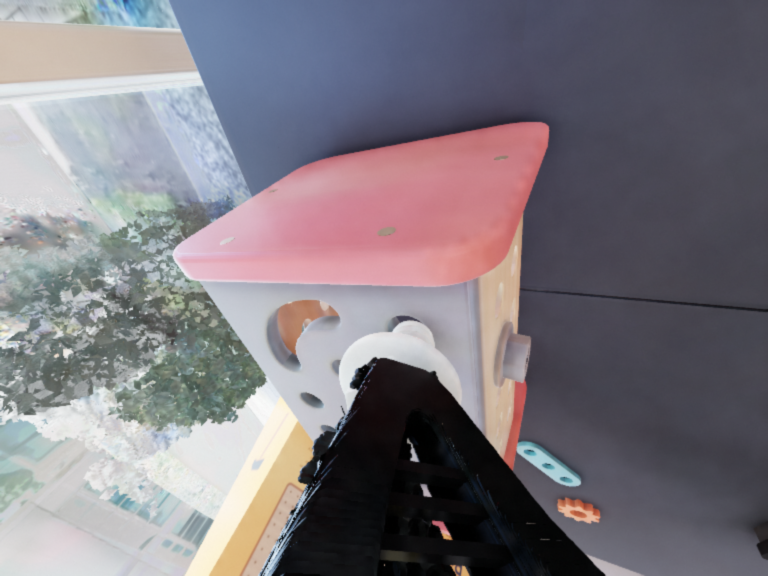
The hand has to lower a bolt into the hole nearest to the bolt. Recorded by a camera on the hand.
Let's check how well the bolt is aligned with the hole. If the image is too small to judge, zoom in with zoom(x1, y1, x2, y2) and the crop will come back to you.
zoom(350, 280, 450, 380)
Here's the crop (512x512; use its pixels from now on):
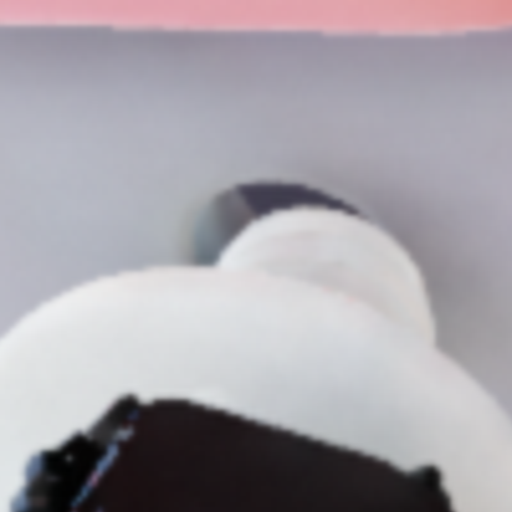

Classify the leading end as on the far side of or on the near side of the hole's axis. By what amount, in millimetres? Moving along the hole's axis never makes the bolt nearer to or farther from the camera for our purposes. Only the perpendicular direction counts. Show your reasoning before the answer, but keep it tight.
Leading end at (328, 285), hole at (295, 267)
Gap along the axis ≈ 3.0 mm
Pushed straight in, it lands at (340, 253)
Its miss has a component of 29.5 px to the near side
Scale that way ≈ 9.43 px/mm
Offset = 29.5 / 9.43 = 3.1 mm
Final answer: near side, 3.1 mm

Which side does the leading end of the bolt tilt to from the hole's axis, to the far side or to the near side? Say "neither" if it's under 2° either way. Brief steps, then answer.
If it were straight, the bolt would be seen about 50° from end-on
It's seen about 36° from end-on
Its back end leans 50 - 36 = 14° to the near side, so its leading end points to the far side
Final answer: far side

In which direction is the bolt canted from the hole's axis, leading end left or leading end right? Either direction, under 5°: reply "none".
none

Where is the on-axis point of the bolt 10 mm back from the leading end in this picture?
(296, 374)

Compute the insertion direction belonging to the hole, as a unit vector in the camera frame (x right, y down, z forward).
[0.35, -0.60, 0.72]

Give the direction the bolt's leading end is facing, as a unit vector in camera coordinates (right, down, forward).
[0.28, -0.41, 0.87]

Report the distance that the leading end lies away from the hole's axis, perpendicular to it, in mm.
4.0 mm
